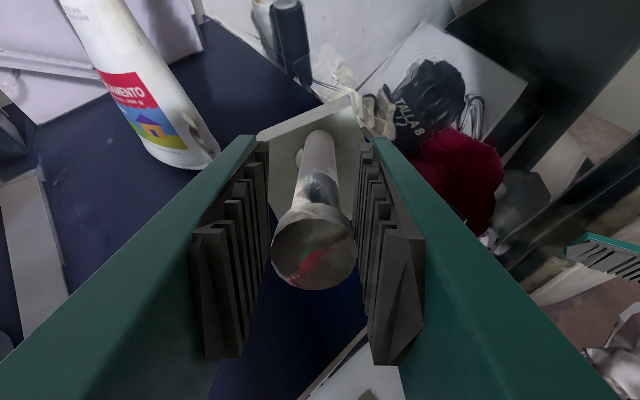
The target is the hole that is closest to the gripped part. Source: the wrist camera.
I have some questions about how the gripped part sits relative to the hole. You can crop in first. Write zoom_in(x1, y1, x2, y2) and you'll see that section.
zoom_in(270, 80, 380, 190)
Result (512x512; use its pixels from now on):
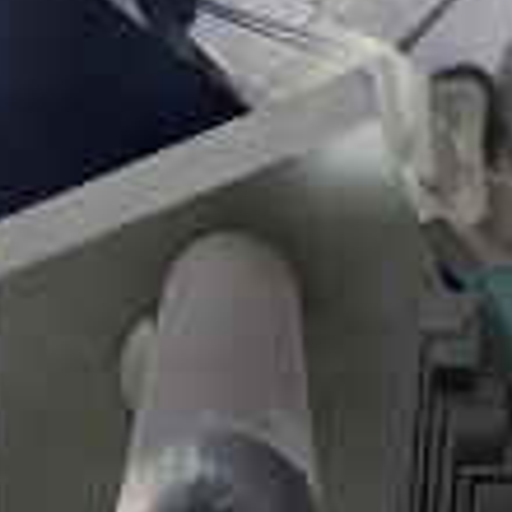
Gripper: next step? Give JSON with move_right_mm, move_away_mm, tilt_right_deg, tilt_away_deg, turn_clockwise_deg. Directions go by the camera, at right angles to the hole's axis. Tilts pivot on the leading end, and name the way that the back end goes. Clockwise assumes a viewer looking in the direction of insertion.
{"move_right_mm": -3.8, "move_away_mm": 10.6, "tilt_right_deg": -1, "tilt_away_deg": -1, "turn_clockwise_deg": 0}
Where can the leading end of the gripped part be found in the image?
[231, 298]
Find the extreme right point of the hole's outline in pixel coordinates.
[257, 383]
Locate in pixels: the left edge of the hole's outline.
[119, 363]
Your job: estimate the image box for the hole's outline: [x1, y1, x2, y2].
[119, 306, 257, 438]
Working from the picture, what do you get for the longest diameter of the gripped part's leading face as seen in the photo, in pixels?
133 px
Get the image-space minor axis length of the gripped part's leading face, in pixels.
128 px
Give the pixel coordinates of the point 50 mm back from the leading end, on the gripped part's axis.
[222, 447]
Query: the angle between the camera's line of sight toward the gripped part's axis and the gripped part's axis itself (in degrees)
15°
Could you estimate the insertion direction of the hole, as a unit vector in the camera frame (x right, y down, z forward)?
[0.02, -0.40, 0.91]
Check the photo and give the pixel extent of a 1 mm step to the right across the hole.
8.1
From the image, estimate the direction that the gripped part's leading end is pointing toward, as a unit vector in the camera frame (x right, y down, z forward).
[0.01, -0.43, 0.90]
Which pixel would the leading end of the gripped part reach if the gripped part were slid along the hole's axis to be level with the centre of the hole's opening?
[231, 294]
